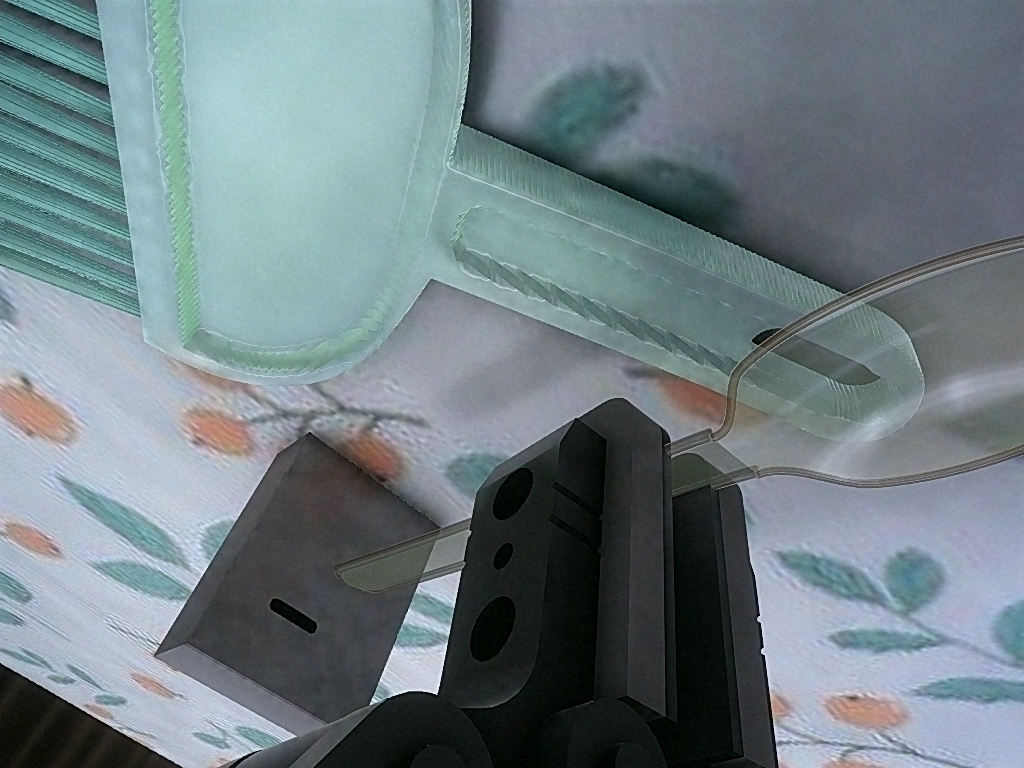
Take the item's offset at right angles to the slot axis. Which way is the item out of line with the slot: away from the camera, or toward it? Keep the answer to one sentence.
It is out of line toward the camera.
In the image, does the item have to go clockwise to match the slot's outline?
Yes.
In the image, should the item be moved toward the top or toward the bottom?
Bottom
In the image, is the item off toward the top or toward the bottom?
Top
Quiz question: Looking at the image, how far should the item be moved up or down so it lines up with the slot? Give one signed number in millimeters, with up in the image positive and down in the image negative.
-2.1 mm
